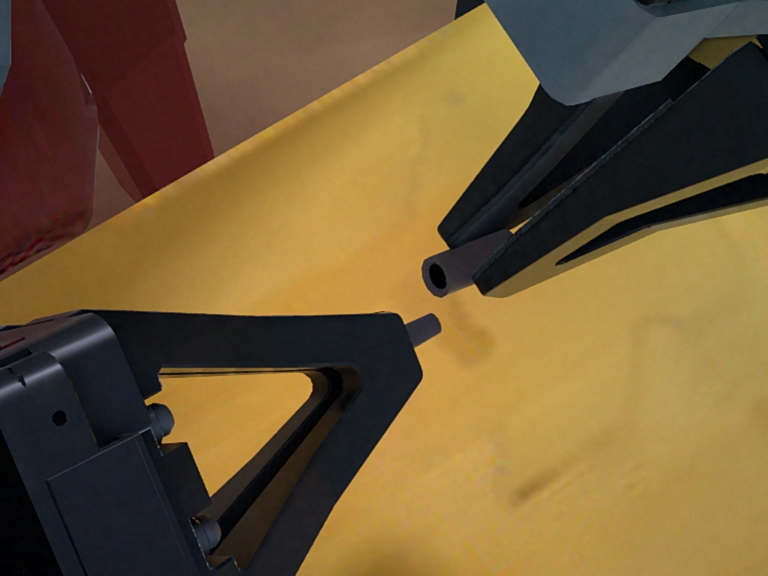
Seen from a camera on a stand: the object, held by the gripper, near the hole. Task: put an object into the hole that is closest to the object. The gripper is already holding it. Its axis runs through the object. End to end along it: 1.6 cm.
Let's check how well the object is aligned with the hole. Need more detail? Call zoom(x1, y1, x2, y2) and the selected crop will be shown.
zoom(360, 230, 550, 420)
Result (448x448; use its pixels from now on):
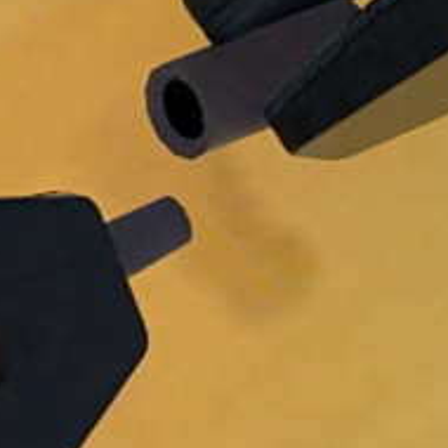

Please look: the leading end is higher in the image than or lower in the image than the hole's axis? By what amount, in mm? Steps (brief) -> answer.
Leading end at (175, 220), hole at (179, 111)
Gap along the axis ≈ 1.4 mm
Pushed straight in, it lands at (188, 215)
Its miss has a component of 99.7 px down in the image
Scale that way ≈ 11.94 px/mm
Offset = 99.7 / 11.94 = 8.4 mm
Answer: Lower, 8.4 mm

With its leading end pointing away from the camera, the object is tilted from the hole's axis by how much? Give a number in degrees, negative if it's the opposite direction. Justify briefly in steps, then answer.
Leading end at (175, 220)
10 mm back along its center line: (82, 268)
If it were straight, that would be at (83, 256)
The difference has a component of 6.2 px farther from the camera
At about 6.72 px/mm, that's 6.2 / 6.72 = 0.9 mm
Its tail end leans asin(0.9 / 10) = 5° that way, so its leading end points closer to the camera
Answer: -5

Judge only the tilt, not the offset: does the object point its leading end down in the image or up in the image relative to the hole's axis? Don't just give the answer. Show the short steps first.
Leading end at (175, 220)
10 mm back along its center line: (82, 268)
If it were straight, that would be at (83, 256)
The difference has a component of 10.8 px down in the image
At about 12.07 px/mm, that's 10.8 / 12.07 = 0.9 mm
Its tail end leans asin(0.9 / 10) = 5° that way, so its leading end points up in the image
Answer: Up

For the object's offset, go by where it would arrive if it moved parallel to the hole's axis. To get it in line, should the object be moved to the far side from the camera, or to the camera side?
To the camera side, 4.2 mm.

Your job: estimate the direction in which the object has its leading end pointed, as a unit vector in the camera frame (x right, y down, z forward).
[0.78, -0.39, 0.48]
